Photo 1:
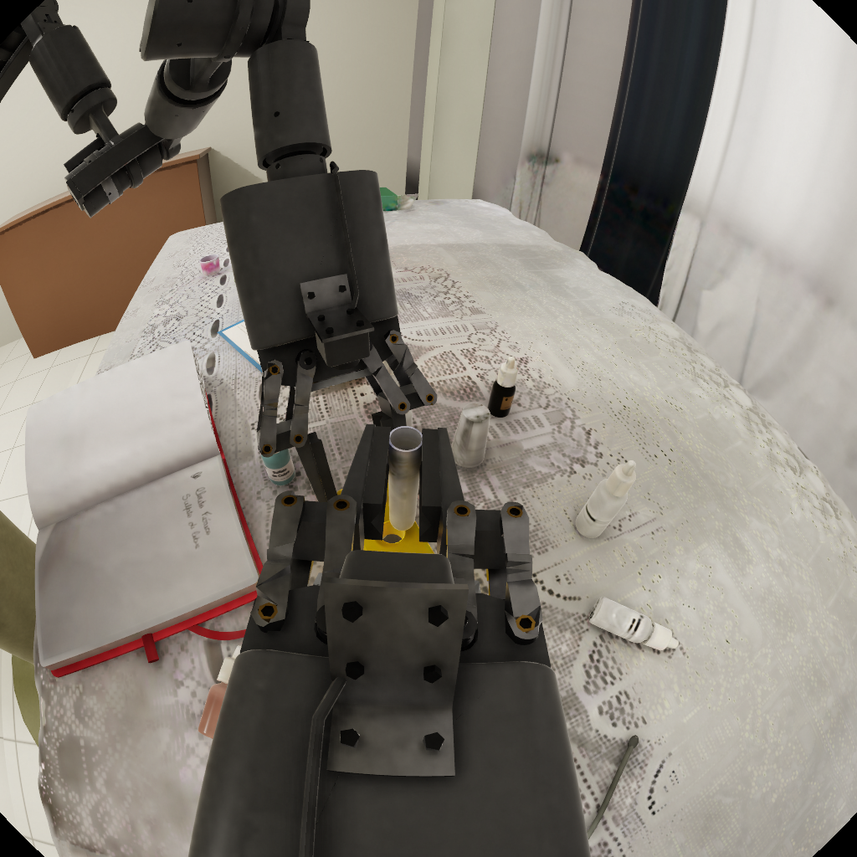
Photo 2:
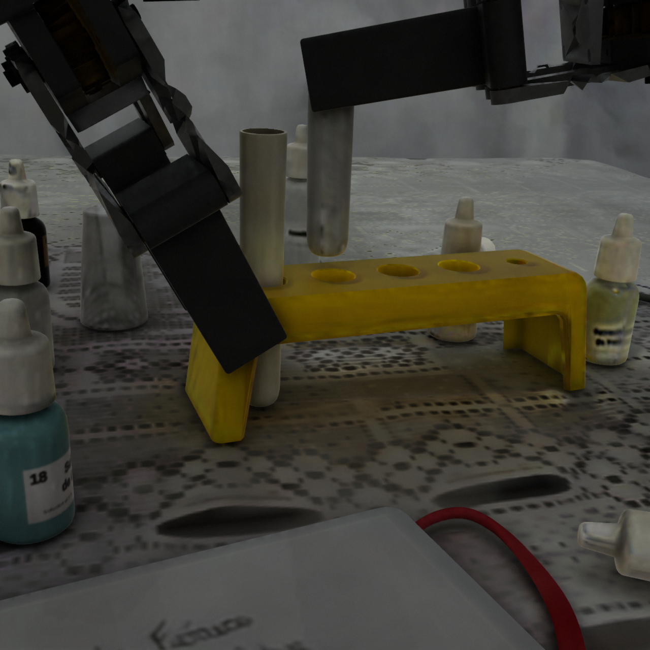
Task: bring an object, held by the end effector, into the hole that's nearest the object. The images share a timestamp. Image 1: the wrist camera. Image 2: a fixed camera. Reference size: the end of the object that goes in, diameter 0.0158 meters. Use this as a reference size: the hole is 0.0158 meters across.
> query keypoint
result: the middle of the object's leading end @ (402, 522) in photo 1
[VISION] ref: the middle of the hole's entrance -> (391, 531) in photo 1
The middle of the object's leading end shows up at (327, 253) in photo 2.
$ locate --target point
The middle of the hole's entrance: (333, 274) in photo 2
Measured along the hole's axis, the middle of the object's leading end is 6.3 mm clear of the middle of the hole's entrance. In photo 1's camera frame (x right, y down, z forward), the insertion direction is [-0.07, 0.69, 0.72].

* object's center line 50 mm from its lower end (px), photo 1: (404, 472)
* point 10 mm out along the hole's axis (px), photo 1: (391, 524)
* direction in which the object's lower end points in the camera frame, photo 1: [-0.08, 0.71, 0.70]
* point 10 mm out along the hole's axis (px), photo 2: (334, 249)
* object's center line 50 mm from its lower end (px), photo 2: (330, 118)
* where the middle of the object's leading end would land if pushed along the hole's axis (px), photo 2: (326, 269)
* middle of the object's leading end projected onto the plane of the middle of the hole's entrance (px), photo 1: (401, 527)
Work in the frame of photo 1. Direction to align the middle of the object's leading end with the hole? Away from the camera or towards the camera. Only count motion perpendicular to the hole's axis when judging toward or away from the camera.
towards
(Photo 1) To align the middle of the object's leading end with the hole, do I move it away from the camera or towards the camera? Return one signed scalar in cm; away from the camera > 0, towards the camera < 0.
-0.32
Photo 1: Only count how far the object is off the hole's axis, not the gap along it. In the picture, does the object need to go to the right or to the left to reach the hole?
It needs to go to the left.
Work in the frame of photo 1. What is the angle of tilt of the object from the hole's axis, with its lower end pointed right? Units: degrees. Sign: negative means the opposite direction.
-0.2
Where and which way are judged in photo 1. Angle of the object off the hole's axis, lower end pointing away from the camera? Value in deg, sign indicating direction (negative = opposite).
-1.4
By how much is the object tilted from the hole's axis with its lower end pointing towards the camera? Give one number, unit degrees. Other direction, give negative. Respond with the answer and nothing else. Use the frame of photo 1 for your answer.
1.4
